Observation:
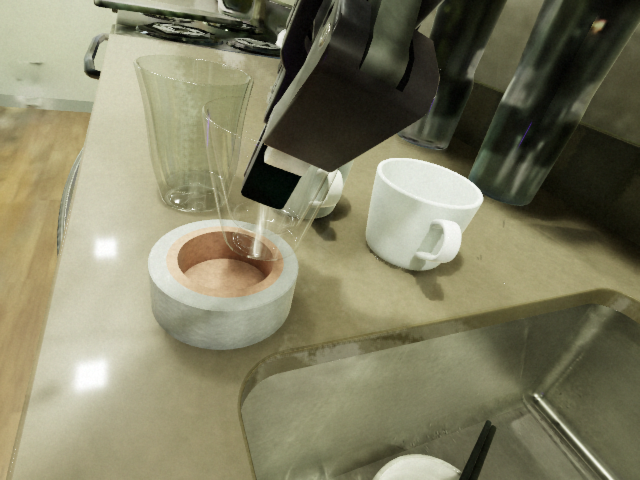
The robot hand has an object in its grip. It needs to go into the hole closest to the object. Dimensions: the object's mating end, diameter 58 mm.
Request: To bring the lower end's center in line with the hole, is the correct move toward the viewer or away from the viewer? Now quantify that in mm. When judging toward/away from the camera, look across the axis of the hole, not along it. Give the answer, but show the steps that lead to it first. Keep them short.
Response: Lower end at (262,239), hole at (227,257)
Gap along the axis ≈ 16.6 mm
Pushed straight in, it lands at (259,260)
Its miss has a component of 0.5 px away from the viewer
Scale that way ≈ 0.96 px/mm
Offset = 0.5 / 0.96 = 0.5 mm
Final answer: Toward, 0.5 mm
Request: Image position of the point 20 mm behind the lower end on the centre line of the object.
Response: (265,212)
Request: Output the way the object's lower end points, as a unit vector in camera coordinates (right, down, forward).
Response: [-0.19, 0.81, 0.55]
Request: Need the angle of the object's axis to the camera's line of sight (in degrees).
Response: 55°
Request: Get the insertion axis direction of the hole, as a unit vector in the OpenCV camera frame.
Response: [-0.20, 0.81, 0.55]
